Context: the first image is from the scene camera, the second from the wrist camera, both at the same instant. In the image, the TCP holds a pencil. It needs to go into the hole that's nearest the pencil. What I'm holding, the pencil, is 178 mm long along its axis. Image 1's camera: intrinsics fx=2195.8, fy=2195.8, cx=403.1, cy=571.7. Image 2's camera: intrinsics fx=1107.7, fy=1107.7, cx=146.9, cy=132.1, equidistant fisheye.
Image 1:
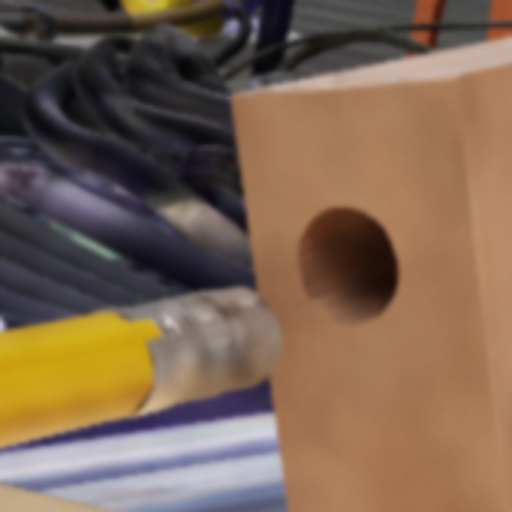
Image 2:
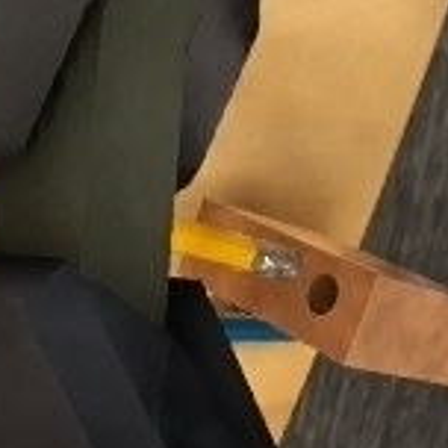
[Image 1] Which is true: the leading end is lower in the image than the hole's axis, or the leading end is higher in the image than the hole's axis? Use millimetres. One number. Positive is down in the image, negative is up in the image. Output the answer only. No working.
2.5
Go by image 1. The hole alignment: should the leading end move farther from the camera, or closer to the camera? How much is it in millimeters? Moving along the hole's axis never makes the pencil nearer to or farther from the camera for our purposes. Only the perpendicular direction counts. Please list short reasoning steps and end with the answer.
Image 1: leading end at [239, 337], hole at [346, 266]
Image 2: leading end at [288, 265], hole at [322, 294]
Let g be the gap along the axis, d the offset away from image 1's camera, and s the offset downward in image 1
s ≈ 2.5 mm
In image 1 it looks 9.5 mm out along the axis: 0.57 g + 0.82 d - 0.01 s = 9.5
In image 2 it looks -4.4 mm across the axis (down is positive): -0.99 d + 0.11 s = -4.4
Solving: g = 9.9 mm, d = 4.7 mm
=> Closer, 4.7 mm
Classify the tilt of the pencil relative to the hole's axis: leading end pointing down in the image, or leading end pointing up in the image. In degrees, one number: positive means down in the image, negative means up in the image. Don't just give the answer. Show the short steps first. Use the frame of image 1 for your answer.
Leading end at [239, 337]
20 mm back along its center line: [67, 375]
If it were straight, that would be at [72, 397]
The difference has a component of 22.4 px up in the image
At about 14.56 px/mm, that's 22.4 / 14.56 = 1.5 mm
Its tail end leans asin(1.5 / 20) = 4° that way, so its leading end points down in the image
=> 4
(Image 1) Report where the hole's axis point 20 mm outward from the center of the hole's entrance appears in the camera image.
[195, 317]
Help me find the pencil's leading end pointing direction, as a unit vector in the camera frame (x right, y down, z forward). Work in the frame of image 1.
[0.54, -0.22, 0.82]
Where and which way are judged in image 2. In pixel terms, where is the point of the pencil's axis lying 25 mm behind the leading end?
[210, 244]
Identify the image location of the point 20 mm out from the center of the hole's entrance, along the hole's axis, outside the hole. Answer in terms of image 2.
[259, 278]
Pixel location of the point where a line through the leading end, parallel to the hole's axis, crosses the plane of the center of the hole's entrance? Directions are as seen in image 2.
[318, 273]
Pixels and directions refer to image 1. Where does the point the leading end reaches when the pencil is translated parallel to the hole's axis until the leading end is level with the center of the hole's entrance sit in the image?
[312, 311]
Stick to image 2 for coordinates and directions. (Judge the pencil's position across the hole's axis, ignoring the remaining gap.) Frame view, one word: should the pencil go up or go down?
down
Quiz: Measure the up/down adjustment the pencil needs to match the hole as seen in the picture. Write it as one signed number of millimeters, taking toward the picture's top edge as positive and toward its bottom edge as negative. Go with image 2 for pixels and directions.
-4.3 mm
